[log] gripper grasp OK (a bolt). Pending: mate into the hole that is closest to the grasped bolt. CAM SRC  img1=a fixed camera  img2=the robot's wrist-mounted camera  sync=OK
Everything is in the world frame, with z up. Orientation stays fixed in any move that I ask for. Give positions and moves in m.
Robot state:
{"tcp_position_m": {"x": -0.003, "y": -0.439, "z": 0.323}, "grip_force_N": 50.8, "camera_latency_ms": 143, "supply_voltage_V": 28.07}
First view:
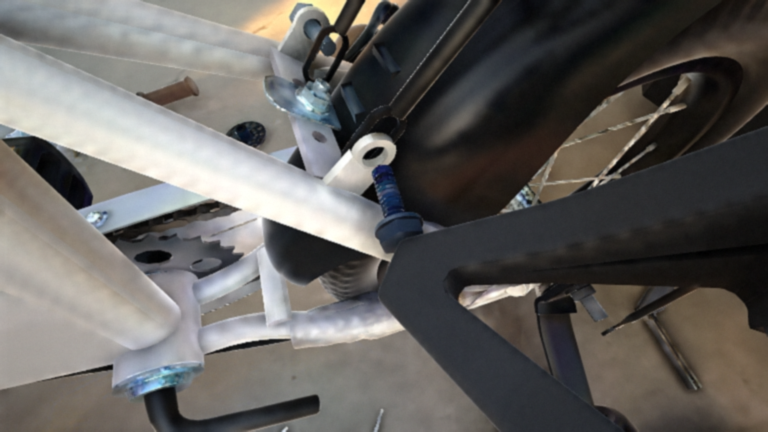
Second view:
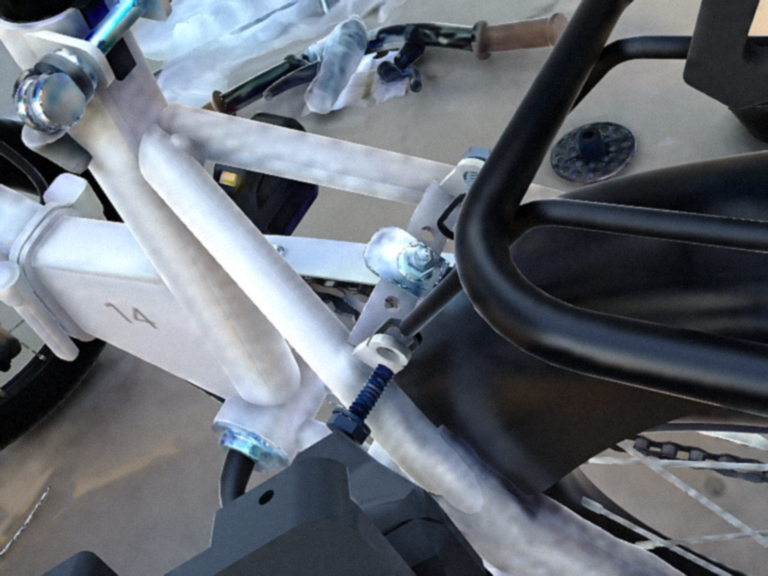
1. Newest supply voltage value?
28.07 V

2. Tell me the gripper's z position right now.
0.323 m

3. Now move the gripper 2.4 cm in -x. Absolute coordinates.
{"x": -0.027, "y": -0.439, "z": 0.323}
